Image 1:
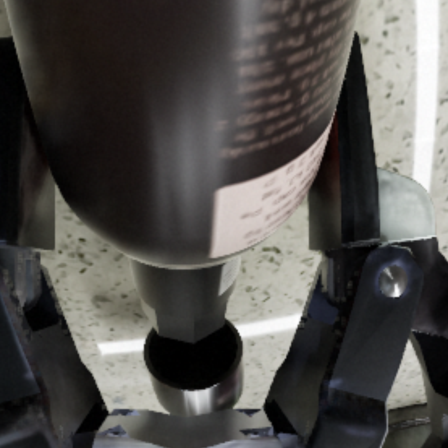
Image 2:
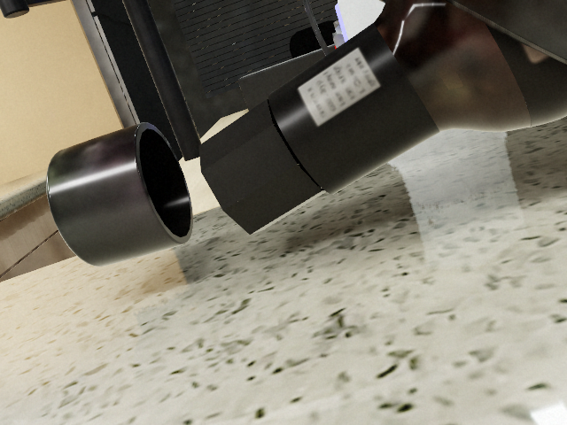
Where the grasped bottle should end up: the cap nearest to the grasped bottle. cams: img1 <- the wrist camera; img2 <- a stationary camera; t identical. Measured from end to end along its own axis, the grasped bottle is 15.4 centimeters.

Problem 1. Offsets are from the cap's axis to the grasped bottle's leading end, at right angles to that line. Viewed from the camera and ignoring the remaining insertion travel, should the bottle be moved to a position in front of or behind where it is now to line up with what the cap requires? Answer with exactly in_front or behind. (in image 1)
in_front
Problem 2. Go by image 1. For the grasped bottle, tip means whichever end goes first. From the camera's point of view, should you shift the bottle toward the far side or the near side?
The near side
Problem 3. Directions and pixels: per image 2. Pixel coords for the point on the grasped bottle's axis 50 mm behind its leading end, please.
[399, 81]
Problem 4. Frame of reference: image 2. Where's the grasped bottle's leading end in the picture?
[231, 189]
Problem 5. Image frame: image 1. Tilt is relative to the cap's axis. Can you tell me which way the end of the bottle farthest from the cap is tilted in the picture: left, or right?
Right
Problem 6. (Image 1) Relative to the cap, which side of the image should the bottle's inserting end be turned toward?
Right
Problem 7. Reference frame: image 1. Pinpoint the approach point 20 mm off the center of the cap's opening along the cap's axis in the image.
[187, 310]
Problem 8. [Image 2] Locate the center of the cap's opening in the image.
[166, 183]
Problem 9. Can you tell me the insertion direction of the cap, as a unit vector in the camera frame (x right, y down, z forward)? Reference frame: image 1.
[0.10, 0.86, 0.50]
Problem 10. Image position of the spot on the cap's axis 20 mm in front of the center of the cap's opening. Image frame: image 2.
[237, 161]
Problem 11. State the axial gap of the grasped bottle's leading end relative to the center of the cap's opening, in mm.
16.0 mm
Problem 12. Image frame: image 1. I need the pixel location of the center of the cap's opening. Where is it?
[192, 347]
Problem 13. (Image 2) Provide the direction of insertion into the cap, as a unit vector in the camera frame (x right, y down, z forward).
[-0.95, 0.27, 0.15]
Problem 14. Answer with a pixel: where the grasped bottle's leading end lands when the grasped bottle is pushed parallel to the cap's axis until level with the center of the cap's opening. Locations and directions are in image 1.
[190, 332]
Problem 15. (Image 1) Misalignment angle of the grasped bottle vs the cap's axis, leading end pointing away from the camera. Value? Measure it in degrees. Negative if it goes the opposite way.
17
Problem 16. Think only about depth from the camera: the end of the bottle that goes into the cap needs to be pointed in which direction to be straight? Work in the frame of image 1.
Toward the camera
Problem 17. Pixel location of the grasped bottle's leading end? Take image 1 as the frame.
[186, 302]
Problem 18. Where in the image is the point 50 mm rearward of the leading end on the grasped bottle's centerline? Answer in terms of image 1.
[184, 213]
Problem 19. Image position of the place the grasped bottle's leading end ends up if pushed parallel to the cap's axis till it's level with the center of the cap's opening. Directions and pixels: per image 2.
[175, 205]
